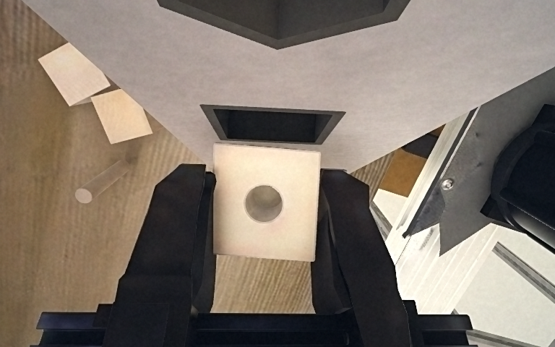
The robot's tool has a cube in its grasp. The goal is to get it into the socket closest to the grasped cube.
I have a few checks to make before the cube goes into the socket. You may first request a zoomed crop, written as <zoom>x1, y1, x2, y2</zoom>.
<zoom>180, 50, 410, 280</zoom>
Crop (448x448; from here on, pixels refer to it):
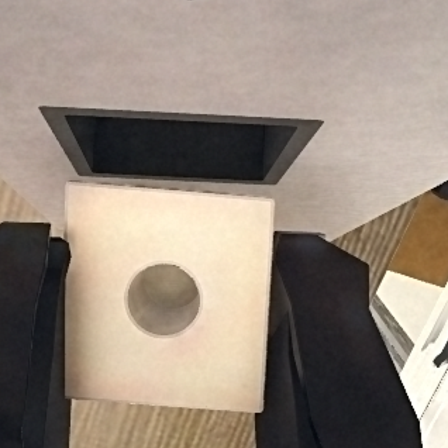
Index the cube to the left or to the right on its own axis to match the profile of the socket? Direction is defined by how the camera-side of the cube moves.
right
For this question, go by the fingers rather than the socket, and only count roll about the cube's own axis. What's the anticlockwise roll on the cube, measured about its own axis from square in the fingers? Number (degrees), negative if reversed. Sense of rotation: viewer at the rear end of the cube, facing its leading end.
+6
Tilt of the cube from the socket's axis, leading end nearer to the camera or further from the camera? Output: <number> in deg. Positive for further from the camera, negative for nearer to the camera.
-13
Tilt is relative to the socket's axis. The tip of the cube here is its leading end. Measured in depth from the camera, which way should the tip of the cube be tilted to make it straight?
Away from the camera
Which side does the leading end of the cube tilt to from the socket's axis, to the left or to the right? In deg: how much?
right, 1°
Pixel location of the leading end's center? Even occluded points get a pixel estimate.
(176, 186)
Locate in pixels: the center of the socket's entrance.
(179, 153)
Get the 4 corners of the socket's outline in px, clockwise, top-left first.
(63, 114), (298, 126), (262, 181), (92, 173)
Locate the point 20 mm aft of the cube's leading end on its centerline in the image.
(169, 312)
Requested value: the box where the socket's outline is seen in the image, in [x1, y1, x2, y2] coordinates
[63, 114, 298, 181]
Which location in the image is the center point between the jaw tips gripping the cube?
(169, 255)
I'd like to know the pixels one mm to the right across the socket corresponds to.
6.3
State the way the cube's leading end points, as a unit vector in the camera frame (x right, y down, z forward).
[0.06, -0.99, -0.09]
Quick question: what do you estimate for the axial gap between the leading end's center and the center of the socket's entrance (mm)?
5.5 mm
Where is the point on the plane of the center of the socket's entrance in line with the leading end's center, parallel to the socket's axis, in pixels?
(178, 152)
